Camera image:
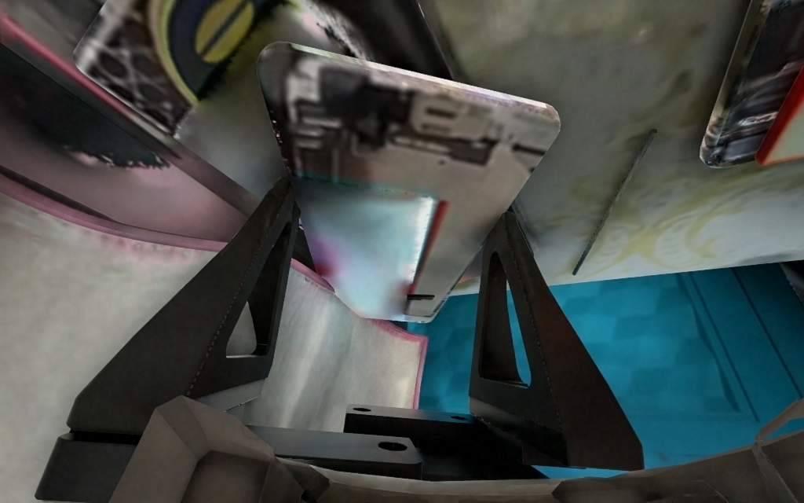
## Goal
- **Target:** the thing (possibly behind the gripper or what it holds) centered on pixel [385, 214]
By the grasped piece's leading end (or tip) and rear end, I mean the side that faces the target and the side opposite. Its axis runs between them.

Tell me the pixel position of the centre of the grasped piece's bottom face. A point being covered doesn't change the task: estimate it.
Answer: [386, 249]
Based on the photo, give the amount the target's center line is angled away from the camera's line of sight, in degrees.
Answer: 54°
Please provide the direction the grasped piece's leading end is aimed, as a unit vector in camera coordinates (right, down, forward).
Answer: [0.04, -0.84, 0.54]
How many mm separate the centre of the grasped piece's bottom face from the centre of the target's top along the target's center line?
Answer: 13.9 mm
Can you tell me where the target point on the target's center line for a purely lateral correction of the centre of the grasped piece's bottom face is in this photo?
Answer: [383, 240]
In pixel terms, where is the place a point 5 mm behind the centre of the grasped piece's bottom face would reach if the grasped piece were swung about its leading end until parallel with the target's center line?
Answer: [386, 258]
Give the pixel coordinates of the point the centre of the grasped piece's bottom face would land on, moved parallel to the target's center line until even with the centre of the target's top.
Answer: [388, 224]
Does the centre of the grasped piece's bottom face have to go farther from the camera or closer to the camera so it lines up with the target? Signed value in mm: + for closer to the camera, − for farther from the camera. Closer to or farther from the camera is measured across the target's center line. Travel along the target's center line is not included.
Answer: +7.8
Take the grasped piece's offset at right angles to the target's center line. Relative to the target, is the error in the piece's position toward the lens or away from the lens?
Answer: Away from the lens
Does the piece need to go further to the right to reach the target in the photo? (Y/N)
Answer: N
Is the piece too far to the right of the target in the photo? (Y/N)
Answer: Y
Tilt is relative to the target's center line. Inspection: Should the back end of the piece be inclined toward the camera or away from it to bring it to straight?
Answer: The back end should be inclined 4° away from the camera.
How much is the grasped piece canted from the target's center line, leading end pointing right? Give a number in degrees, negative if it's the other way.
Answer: +1
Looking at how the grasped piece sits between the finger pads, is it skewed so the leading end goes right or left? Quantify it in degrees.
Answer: Left, 1°
